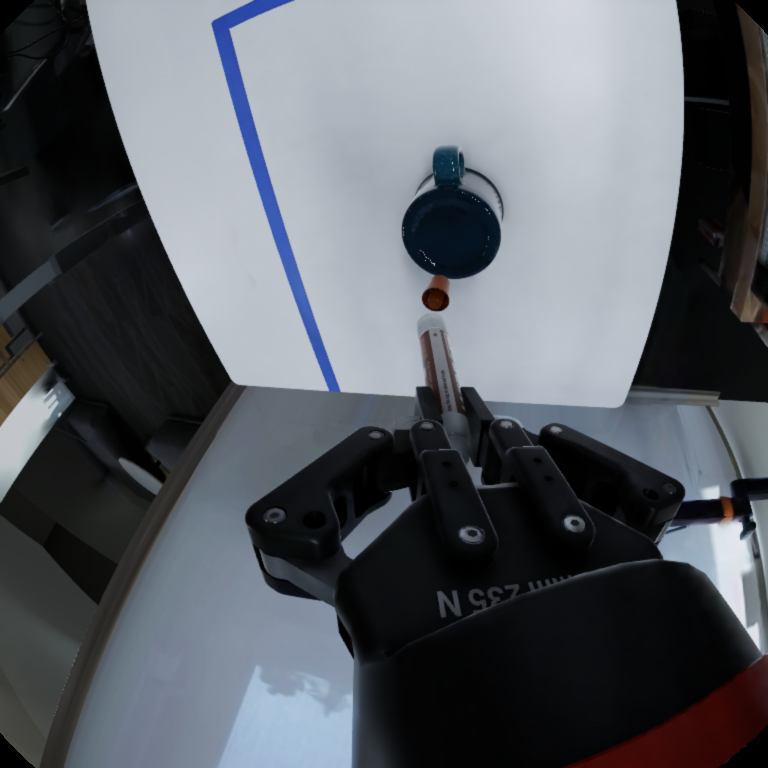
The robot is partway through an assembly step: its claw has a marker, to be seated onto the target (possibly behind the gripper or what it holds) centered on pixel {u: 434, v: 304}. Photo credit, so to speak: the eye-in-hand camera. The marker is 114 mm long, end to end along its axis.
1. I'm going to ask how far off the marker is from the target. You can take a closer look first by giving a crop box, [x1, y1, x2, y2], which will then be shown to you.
[370, 270, 470, 370]
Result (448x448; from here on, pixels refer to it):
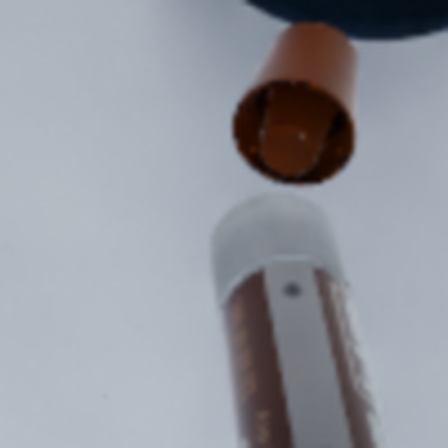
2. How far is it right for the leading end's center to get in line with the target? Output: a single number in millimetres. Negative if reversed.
-1.7
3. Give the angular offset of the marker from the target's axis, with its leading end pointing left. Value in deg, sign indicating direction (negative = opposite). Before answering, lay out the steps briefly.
Leading end at (273, 247)
30 mm back along its center line: (299, 380)
If it were straight, that would be at (234, 385)
The difference has a component of 60.9 px right
At about 8.13 px/mm, that's 60.9 / 8.13 = 7.5 mm
Its tail end leans asin(7.5 / 30) = 14° that way, so its leading end points left
=> 14
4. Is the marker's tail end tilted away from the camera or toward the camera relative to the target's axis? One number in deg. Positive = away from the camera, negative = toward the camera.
-6
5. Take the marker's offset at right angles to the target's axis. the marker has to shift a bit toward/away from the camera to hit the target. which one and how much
toward, 2.6 mm
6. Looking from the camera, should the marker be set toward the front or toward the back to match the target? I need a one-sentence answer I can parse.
It should be set toward the front.
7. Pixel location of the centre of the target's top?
(288, 153)
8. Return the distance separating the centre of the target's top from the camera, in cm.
23.6 cm
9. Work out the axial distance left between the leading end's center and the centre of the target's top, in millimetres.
20.0 mm
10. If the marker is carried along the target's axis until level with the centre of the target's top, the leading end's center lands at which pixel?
(295, 170)
